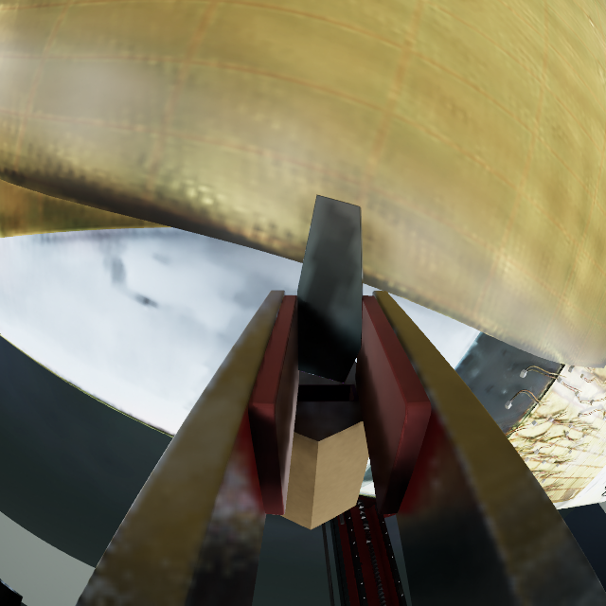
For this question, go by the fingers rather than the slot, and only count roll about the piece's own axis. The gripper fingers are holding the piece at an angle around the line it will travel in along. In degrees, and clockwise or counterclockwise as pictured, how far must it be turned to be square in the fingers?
14 degrees, counterclockwise
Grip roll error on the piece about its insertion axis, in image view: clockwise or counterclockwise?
clockwise
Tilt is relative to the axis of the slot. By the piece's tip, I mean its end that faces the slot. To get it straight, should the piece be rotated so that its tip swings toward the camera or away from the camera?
Away from the camera
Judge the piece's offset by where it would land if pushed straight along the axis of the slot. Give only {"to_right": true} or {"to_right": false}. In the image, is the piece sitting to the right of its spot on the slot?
{"to_right": true}
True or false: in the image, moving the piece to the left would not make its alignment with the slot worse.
True
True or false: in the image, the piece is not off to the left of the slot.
True
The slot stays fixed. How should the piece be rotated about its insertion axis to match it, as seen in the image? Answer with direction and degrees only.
counterclockwise 18 degrees
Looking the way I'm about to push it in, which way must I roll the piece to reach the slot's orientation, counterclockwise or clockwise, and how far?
Counterclockwise, 18°.
